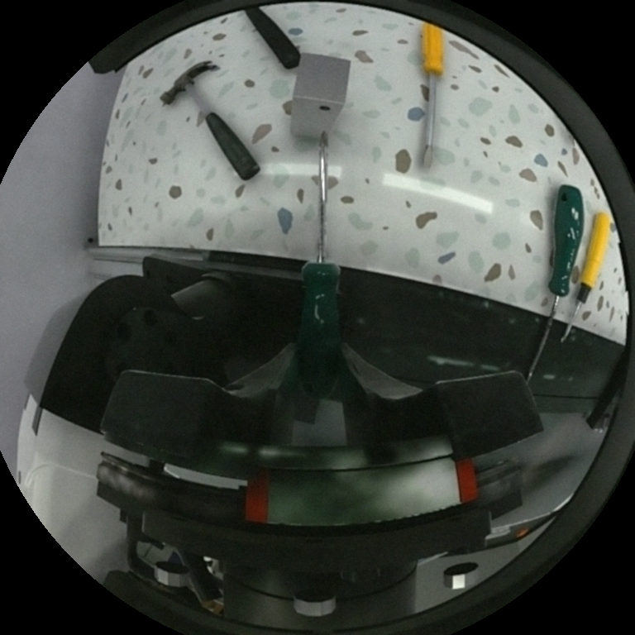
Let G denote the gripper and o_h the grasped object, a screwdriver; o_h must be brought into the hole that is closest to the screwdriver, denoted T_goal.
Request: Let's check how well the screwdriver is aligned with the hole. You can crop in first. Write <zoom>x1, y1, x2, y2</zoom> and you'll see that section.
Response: <zoom>280, 90, 380, 190</zoom>
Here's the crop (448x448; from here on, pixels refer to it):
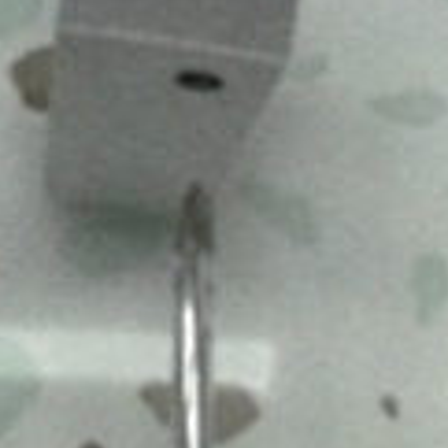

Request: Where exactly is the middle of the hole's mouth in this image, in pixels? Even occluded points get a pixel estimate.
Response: [199, 81]

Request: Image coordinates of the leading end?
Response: [196, 182]

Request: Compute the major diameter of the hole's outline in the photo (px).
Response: 53

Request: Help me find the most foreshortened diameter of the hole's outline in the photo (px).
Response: 22

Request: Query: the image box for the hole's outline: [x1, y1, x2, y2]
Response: [173, 69, 225, 92]

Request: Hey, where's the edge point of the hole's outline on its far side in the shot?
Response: [198, 91]

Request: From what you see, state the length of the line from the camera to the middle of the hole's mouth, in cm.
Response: 14.9 cm

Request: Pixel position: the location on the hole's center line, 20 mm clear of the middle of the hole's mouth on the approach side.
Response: [179, 213]

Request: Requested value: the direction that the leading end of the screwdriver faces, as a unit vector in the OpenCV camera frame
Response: [0.02, -0.93, -0.37]

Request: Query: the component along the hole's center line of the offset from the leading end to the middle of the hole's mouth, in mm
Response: 16.9

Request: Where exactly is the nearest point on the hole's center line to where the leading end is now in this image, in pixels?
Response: [182, 191]

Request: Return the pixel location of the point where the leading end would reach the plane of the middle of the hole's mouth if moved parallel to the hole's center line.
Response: [213, 69]

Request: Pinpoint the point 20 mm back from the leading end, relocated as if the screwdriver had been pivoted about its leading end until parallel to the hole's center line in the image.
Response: [175, 329]

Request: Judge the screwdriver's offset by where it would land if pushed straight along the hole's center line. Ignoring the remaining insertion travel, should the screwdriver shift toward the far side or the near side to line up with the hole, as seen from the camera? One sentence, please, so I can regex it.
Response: It should shift toward the far side.

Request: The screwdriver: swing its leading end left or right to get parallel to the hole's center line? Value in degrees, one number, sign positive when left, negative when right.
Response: -6

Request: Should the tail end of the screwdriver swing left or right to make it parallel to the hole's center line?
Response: left

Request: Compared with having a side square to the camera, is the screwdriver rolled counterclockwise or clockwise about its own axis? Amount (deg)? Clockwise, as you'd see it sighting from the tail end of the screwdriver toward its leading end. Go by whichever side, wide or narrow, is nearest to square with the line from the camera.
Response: Unclear from this view: somewhere between 27° clockwise and 16° counterclockwise. A closer look or another angle would help.

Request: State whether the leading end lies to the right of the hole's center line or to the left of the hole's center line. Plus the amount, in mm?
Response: 1.4 mm right
